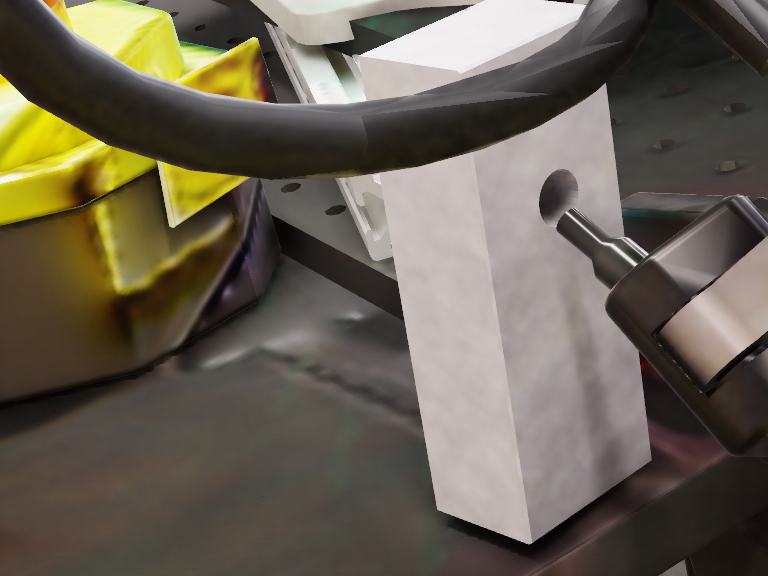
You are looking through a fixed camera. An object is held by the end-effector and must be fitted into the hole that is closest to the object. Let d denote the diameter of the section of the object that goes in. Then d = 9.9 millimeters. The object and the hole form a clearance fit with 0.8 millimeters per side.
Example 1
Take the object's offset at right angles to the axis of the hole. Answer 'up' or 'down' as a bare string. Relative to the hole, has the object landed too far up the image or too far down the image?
down

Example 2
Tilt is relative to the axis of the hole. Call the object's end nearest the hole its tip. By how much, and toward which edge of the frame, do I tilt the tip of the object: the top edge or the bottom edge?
24.0° toward the bottom edge

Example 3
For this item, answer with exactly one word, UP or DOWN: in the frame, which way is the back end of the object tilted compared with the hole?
DOWN

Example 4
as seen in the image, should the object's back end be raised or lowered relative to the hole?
it should be raised.

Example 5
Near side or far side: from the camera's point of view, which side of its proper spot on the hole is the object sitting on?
Near side

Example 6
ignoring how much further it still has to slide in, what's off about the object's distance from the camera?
it's too close

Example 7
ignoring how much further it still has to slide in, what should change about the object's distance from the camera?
make it farther

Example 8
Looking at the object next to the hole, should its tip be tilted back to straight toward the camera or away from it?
Its tip should be tilted back away from the camera.

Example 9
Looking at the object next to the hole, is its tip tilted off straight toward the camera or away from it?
Its tip is tilted off toward the camera.

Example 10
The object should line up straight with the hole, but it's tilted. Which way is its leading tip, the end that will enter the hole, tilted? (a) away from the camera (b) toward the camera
b
